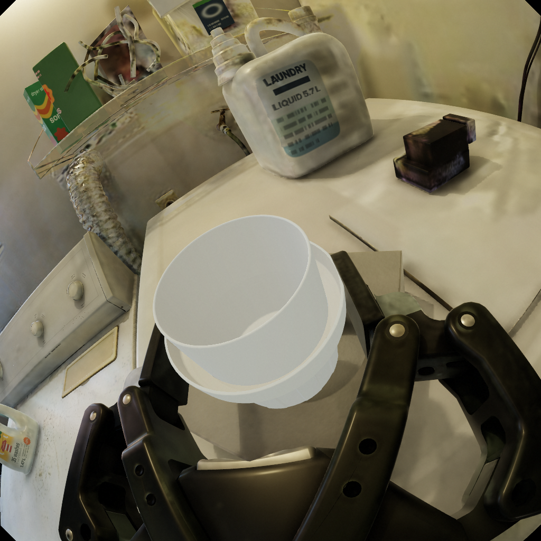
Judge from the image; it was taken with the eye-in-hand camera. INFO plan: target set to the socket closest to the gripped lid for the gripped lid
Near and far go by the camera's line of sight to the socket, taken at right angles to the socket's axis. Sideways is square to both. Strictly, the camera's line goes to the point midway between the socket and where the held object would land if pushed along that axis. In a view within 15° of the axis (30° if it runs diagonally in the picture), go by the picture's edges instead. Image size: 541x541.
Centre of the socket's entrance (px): (304, 341)
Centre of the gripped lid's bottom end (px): (281, 354)
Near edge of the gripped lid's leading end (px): (314, 397)
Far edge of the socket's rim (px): (274, 307)
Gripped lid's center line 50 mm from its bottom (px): (241, 295)
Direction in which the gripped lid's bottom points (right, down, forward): [0.32, 0.67, 0.67]
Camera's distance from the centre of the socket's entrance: 13.8 cm
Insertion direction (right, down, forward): [0.42, 0.66, 0.63]
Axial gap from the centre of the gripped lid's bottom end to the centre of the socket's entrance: 5.5 mm
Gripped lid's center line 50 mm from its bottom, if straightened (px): (229, 297)
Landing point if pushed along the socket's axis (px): (285, 358)
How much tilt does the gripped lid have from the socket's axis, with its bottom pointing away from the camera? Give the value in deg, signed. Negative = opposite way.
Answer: 4
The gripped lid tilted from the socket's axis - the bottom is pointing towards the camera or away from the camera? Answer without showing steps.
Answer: Away
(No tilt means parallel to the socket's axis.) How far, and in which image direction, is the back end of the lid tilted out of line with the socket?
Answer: 4° to the right
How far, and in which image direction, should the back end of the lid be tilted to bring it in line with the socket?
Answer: 4° to the left
